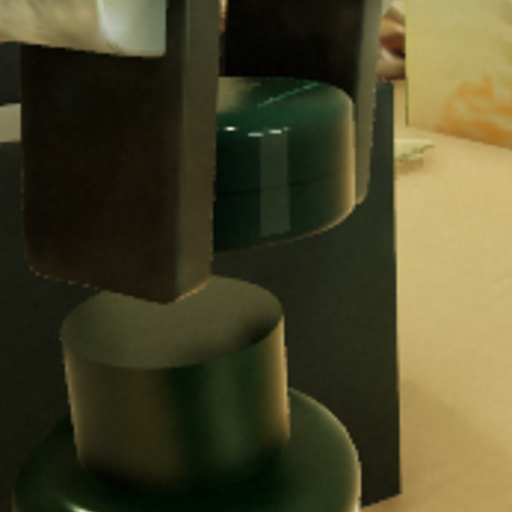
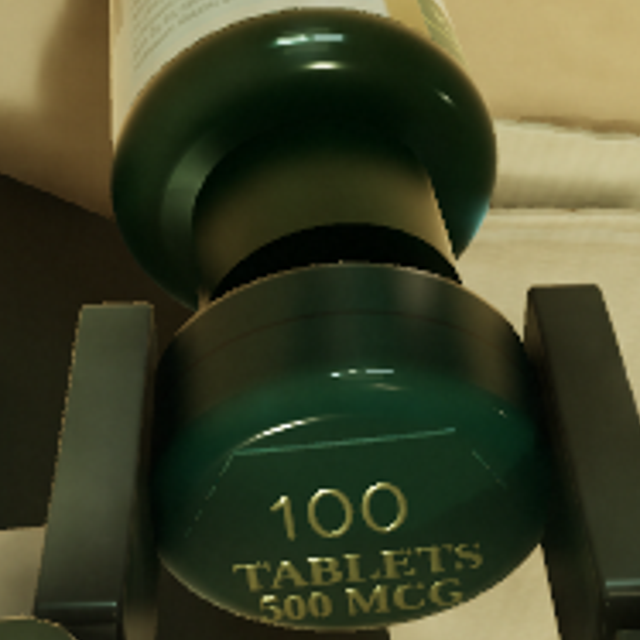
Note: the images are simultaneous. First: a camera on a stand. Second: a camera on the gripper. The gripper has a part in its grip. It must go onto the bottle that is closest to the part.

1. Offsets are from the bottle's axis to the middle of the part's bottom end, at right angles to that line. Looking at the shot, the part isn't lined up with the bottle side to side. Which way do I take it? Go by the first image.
Left

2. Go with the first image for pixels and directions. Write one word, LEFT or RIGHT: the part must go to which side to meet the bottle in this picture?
LEFT

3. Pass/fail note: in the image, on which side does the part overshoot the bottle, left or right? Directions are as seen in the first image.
Right

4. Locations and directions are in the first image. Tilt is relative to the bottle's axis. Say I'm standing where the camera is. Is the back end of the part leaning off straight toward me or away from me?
Away

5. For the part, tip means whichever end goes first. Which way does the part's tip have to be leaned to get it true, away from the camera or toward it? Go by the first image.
Away

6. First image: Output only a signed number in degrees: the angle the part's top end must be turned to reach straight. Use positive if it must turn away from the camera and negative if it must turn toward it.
-4.6

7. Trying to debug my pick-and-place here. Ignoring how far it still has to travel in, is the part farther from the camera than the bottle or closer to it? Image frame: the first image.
Closer

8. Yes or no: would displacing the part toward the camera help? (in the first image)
No

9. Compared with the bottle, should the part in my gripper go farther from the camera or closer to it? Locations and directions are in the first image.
It should go farther from the camera.
